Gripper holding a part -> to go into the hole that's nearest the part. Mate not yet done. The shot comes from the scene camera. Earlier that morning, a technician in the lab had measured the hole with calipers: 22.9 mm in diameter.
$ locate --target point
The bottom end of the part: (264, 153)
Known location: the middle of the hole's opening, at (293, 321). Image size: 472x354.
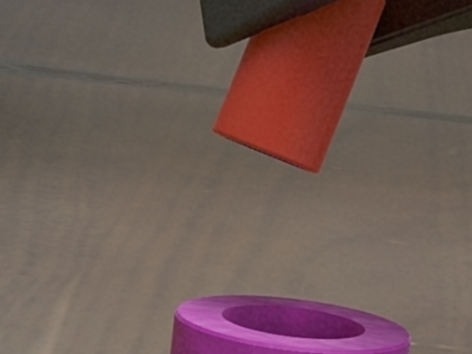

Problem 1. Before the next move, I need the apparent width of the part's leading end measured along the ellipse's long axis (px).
116

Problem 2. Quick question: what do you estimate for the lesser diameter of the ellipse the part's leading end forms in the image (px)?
2

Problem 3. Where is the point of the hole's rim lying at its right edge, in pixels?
(365, 330)

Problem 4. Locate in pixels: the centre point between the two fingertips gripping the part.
(237, 27)

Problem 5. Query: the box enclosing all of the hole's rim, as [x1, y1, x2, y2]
[221, 305, 365, 339]

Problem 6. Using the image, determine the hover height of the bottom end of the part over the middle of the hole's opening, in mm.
25.8

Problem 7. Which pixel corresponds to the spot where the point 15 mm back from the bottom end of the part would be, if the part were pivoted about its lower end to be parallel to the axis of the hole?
(275, 59)

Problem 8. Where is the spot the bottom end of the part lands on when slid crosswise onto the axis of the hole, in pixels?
(312, 161)

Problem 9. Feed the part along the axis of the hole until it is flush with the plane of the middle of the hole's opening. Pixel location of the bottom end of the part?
(245, 313)

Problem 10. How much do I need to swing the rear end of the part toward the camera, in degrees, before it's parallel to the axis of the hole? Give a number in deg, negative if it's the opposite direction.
10

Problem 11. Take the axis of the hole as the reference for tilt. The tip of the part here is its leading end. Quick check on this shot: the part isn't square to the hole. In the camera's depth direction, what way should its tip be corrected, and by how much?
Away from the camera, 10°

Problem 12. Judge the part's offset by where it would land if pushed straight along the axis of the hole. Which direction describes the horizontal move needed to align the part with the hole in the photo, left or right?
Right

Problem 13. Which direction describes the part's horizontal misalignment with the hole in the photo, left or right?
Left

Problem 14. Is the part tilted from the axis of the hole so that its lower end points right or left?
Left

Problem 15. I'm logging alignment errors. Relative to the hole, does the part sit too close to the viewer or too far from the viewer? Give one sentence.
It sits too far from the viewer.

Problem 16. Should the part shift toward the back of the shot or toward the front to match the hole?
Toward the front
